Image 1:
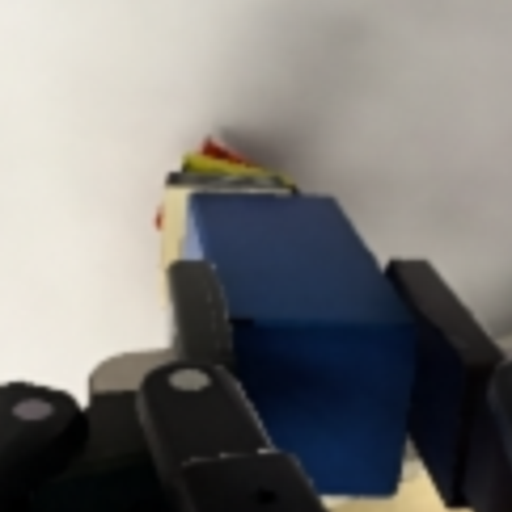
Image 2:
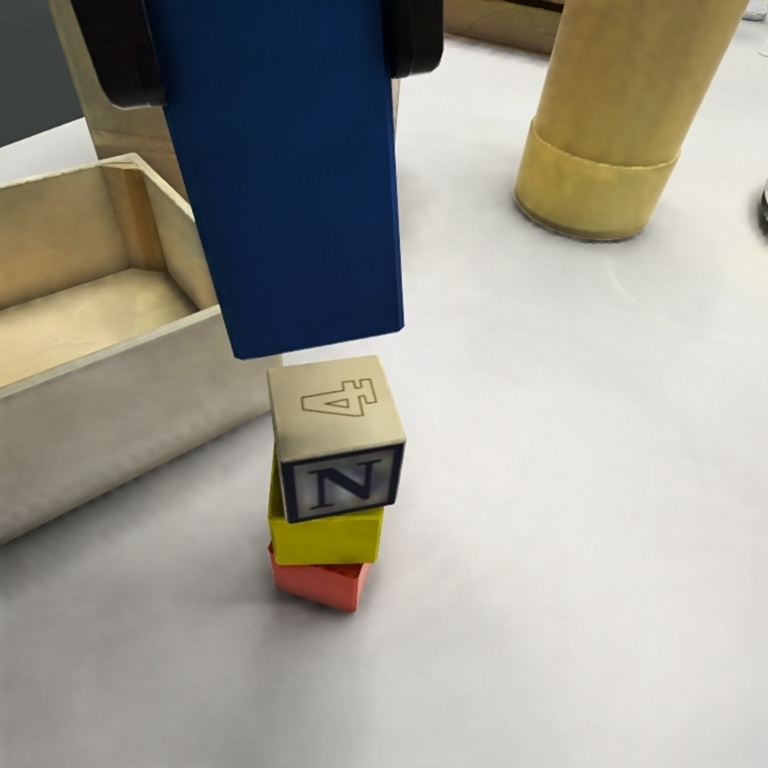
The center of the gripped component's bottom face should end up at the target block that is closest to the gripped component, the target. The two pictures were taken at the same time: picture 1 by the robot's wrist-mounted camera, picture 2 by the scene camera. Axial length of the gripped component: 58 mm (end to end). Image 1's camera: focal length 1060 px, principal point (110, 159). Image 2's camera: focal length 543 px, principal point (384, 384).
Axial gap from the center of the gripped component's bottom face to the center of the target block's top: 32.7 mm

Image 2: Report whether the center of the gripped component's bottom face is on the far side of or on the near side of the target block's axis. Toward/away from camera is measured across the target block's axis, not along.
Near side

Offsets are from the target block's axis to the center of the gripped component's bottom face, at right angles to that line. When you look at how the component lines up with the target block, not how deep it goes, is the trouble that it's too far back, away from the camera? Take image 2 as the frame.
No
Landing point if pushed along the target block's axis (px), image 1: (246, 233)
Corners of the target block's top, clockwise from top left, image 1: (163, 183), (294, 189), (287, 316), (158, 310)
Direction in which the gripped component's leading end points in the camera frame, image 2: [0.07, 0.79, 0.61]

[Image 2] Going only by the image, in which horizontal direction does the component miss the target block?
Leftward

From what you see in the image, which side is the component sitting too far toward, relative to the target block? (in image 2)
The left
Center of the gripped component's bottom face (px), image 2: (313, 308)
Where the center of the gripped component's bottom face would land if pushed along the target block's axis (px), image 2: (317, 417)
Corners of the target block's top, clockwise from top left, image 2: (264, 365), (378, 351), (409, 441), (277, 462)
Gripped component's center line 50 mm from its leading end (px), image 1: (302, 385)
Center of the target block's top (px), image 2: (333, 401)
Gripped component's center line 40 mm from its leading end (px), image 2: (272, 65)

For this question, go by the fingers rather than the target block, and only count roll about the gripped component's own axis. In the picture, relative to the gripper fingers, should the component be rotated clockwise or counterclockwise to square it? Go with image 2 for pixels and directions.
It should be rotated counterclockwise.

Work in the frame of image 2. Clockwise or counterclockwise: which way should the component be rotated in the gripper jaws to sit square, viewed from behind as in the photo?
Counterclockwise
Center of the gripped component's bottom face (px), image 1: (255, 260)

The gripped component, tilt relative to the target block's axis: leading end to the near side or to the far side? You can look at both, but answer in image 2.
Near side

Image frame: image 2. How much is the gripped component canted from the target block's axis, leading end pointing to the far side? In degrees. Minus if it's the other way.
-10
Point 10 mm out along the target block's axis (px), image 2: (333, 372)
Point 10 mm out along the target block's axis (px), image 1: (227, 258)
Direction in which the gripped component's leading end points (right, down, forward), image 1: [-0.01, -0.29, 0.96]

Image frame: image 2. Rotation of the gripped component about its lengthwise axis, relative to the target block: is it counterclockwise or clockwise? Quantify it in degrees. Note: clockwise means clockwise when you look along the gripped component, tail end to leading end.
Clockwise, 1 deg
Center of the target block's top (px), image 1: (225, 250)
